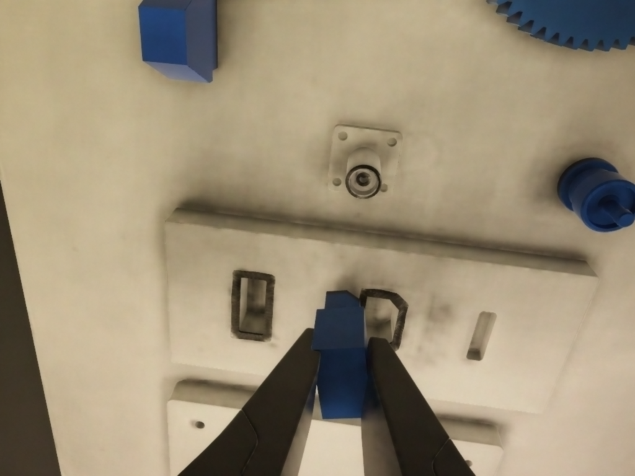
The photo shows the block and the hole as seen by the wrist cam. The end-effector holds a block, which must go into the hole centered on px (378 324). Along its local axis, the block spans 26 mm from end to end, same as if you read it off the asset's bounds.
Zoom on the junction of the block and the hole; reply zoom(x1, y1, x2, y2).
zoom(230, 220, 410, 400)
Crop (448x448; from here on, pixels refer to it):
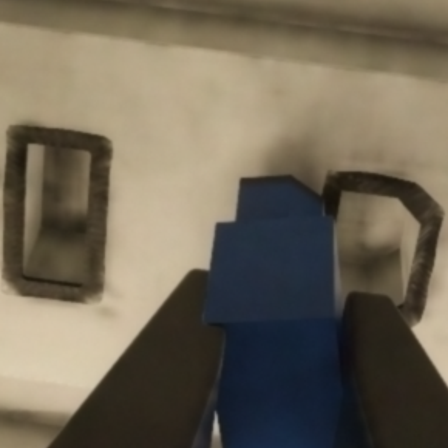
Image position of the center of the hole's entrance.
[369, 260]
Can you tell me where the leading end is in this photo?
[288, 241]
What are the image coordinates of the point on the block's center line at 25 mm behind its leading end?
[280, 400]
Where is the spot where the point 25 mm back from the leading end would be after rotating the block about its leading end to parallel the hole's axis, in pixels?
[278, 401]
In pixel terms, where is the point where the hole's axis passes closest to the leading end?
[370, 279]
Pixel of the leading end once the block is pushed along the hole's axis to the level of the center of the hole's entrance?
[289, 223]
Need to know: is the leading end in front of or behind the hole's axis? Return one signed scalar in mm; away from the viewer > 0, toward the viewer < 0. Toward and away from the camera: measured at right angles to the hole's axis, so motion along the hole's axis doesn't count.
-4.8
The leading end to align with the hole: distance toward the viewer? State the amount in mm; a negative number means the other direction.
-4.8
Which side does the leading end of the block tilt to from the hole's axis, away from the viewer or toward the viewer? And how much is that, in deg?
0°
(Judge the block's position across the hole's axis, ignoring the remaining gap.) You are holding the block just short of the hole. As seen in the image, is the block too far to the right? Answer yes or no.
No
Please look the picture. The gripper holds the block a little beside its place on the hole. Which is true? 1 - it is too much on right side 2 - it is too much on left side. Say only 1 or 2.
2
